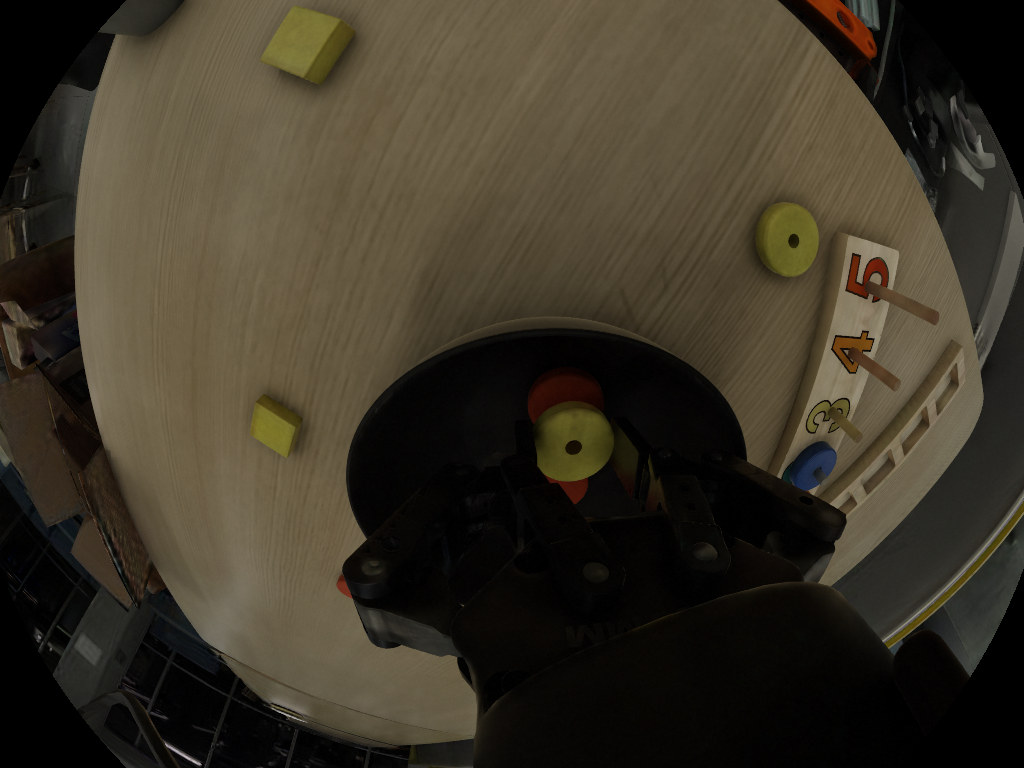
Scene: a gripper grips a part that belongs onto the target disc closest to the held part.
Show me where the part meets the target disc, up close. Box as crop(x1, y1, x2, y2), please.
crop(490, 330, 660, 500)
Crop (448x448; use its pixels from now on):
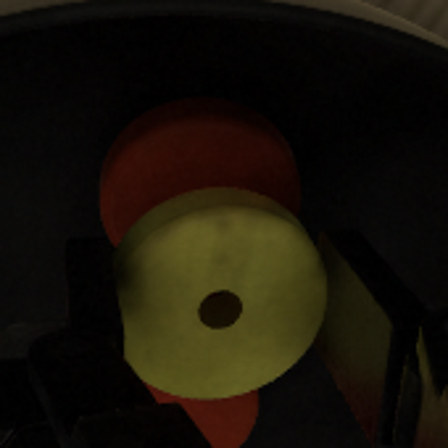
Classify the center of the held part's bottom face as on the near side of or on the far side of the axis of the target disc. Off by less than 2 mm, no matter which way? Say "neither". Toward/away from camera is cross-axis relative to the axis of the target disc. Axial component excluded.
far side
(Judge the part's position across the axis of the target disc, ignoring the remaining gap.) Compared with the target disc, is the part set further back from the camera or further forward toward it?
Further back
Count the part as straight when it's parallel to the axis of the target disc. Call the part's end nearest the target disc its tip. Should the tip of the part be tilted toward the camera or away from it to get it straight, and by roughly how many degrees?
Toward the camera, 7°
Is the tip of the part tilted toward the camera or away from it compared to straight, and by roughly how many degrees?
Away from the camera, 7°
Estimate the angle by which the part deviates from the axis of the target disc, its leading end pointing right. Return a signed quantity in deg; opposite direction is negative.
-6
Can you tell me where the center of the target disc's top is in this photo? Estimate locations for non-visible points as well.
[202, 208]
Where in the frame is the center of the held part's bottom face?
[210, 282]
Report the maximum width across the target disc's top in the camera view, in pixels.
197
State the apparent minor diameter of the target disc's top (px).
164
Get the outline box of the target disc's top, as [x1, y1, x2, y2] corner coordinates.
[103, 121, 299, 287]
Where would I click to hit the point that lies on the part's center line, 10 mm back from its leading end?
[221, 310]
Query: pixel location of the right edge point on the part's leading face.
[313, 258]
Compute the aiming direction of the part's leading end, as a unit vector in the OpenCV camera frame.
[-0.04, -0.35, 0.93]
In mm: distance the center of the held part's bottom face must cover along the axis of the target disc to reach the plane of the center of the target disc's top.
13.2 mm
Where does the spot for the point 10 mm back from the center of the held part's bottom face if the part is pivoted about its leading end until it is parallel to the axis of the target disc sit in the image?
[216, 318]
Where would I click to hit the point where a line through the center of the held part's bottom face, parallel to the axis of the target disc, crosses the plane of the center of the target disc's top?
[203, 239]
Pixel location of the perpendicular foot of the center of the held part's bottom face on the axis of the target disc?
[209, 250]
